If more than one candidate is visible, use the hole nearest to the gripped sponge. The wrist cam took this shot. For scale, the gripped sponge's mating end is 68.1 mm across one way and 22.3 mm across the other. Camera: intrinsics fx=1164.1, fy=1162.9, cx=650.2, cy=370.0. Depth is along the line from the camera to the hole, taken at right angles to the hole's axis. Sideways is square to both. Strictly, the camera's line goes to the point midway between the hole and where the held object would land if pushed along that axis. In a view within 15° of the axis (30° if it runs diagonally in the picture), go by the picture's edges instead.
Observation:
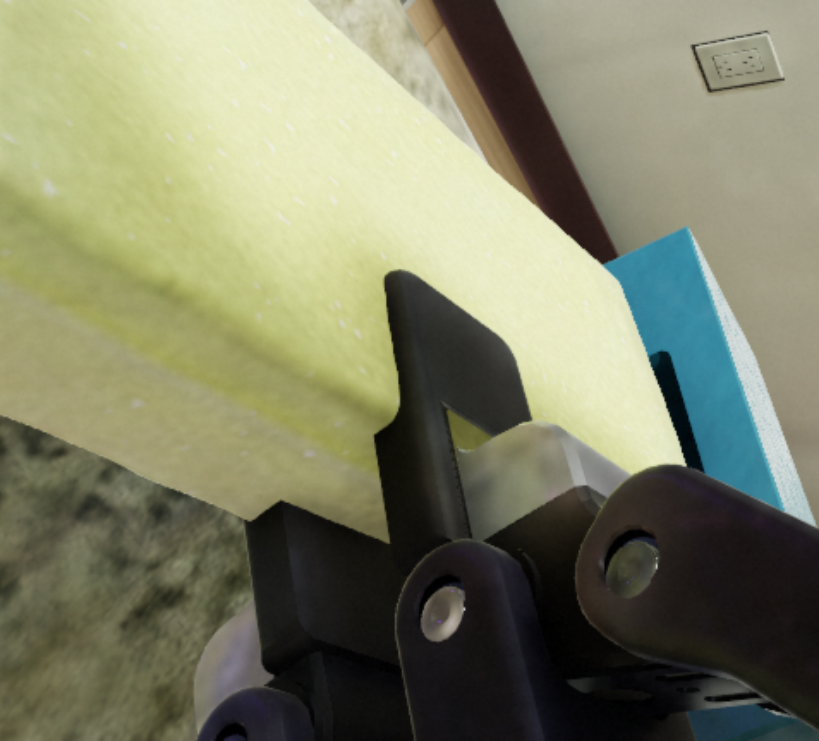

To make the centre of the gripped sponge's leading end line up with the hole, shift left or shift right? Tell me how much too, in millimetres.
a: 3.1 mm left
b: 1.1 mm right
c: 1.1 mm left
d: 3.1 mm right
c
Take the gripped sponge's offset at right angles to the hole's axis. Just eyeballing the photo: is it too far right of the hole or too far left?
It's too far right.
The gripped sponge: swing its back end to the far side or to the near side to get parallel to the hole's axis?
Far side
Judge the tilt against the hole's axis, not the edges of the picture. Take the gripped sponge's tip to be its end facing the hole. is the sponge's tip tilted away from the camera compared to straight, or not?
yes
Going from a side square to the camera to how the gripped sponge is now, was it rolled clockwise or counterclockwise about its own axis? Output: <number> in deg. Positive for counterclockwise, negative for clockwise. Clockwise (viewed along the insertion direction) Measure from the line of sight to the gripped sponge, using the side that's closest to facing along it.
-30.9
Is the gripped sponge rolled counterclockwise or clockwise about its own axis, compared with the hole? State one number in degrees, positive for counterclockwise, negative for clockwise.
0.5
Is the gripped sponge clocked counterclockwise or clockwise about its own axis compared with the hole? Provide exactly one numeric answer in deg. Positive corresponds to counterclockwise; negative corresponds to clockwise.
0.5
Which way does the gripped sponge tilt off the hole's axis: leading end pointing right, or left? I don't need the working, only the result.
Right
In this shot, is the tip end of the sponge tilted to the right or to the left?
It's tilted to the right.
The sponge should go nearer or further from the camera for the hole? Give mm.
Further, 1.4 mm.
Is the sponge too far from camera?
No
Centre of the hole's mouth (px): (642, 503)
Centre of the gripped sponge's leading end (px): (623, 463)
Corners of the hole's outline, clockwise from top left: (558, 396), (669, 346), (753, 646), (606, 704)
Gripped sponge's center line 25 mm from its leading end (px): (532, 401)
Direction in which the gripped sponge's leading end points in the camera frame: [0.51, 0.42, 0.75]
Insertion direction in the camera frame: [0.40, 0.65, 0.65]
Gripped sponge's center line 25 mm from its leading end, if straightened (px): (553, 362)
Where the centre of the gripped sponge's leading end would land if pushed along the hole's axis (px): (651, 504)
